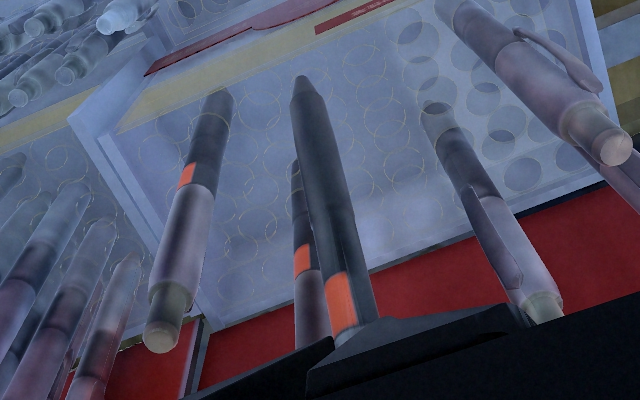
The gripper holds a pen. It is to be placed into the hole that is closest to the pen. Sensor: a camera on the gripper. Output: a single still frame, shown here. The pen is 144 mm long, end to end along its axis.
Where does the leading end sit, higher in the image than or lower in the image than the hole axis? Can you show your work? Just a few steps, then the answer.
Leading end at [301, 78], hole at [311, 89]
Gap along the axis ≈ 3.7 mm
Pushed straight in, it lands at [300, 75]
Its miss has a component of 13.9 px toward the top of the picture
Scale that way ≈ 3.29 px/mm
Offset = 13.9 / 3.29 = 4.2 mm
Answer: higher
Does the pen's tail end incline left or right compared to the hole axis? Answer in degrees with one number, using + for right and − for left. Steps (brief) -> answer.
Leading end at [301, 78]
50 mm back along its center line: [327, 198]
If it were straight, that would be at [302, 130]
The difference has a component of 25.1 px right
At about 4.31 px/mm, that's 25.1 / 4.31 = 5.8 mm
Its tail end leans asin(5.8 / 50) = 7° that way, so its leading end points left
Answer: 7
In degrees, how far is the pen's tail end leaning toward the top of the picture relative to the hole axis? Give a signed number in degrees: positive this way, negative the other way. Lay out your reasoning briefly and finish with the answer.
Leading end at [301, 78]
50 mm back along its center line: [327, 198]
If it were straight, that would be at [302, 130]
The difference has a component of 73.2 px toward the bottom of the picture
At about 4.03 px/mm, that's 73.2 / 4.03 = 18.2 mm
Its tail end leans asin(18.2 / 50) = 21° that way, so its leading end points toward the top of the picture
Answer: -21
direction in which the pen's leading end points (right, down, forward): [-0.15, -0.70, 0.70]
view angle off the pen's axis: 35°
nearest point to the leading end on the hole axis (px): [311, 92]
